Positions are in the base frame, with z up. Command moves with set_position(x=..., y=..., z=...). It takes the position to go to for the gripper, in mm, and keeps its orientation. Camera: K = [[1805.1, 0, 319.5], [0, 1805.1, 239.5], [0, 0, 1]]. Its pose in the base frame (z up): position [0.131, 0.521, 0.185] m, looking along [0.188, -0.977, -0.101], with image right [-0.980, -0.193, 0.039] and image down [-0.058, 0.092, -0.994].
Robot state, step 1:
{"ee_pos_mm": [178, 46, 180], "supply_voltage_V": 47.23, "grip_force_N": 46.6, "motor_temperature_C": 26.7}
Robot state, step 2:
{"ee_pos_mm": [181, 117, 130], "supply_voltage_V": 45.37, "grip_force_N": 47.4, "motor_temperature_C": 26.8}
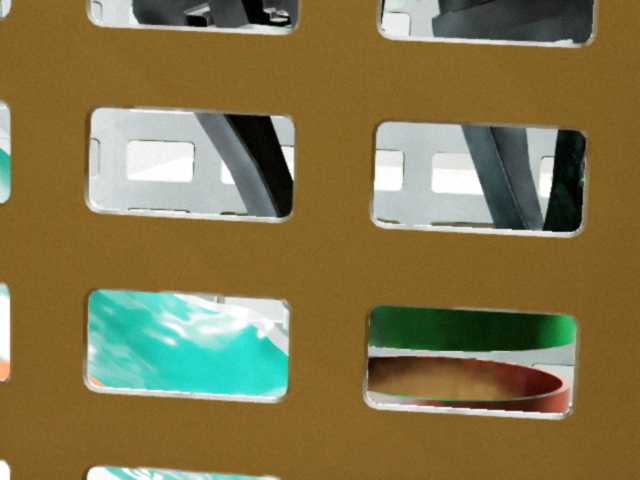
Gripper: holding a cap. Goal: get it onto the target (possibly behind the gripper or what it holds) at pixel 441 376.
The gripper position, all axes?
[181, 117, 130]
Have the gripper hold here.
set_position(x=181, y=117, z=130)
